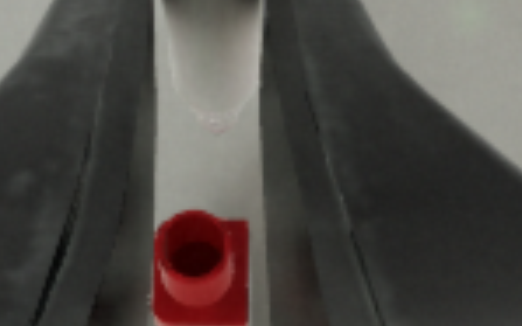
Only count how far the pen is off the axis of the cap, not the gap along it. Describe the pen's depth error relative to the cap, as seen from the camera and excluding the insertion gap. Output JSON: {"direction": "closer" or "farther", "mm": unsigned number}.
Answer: {"direction": "farther", "mm": 8.7}
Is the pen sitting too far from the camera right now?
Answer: Yes
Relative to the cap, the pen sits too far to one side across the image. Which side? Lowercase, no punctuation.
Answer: right
